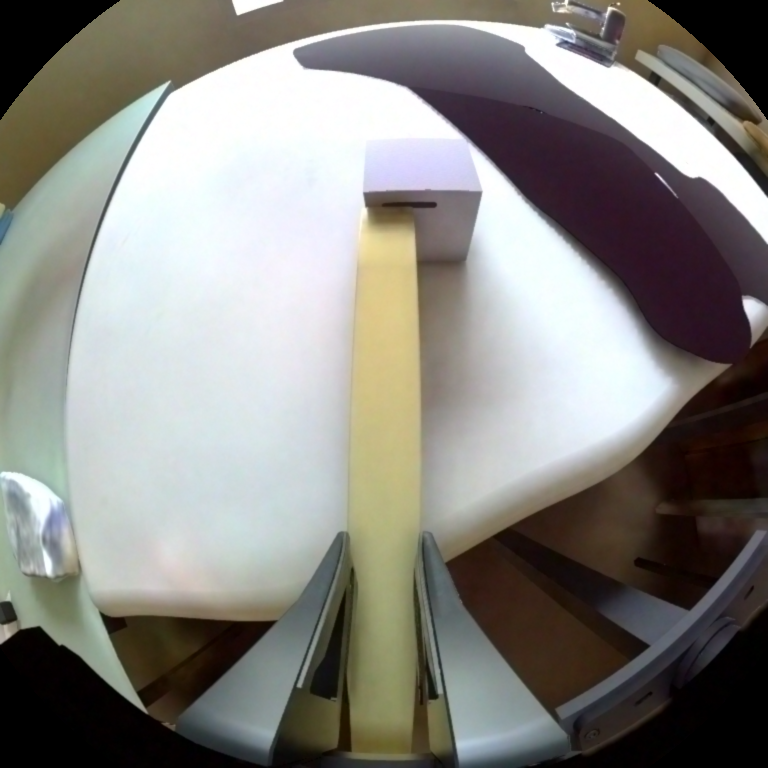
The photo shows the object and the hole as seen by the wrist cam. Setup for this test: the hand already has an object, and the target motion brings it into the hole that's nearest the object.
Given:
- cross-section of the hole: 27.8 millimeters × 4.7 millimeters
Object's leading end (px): [387, 208]
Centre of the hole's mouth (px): [409, 205]
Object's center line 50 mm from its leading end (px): [386, 289]
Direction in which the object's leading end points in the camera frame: [0.01, -0.96, 0.27]

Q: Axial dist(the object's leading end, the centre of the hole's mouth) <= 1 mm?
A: Yes
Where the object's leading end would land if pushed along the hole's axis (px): [387, 208]

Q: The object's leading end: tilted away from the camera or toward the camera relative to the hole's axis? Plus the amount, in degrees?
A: 0 deg

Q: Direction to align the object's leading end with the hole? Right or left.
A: Right

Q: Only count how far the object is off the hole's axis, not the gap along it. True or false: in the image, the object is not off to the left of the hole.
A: False

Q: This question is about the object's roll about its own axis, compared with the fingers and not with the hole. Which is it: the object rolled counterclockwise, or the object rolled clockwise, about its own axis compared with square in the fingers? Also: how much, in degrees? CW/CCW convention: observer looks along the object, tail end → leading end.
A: 0 deg

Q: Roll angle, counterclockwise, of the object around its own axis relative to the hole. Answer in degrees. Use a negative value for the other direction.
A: -1

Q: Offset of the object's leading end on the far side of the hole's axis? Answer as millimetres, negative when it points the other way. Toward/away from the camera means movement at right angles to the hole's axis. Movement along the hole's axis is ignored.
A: 1.6

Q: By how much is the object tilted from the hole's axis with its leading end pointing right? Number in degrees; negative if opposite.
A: 1

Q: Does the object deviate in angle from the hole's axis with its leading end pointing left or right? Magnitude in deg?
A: Right, 1 deg
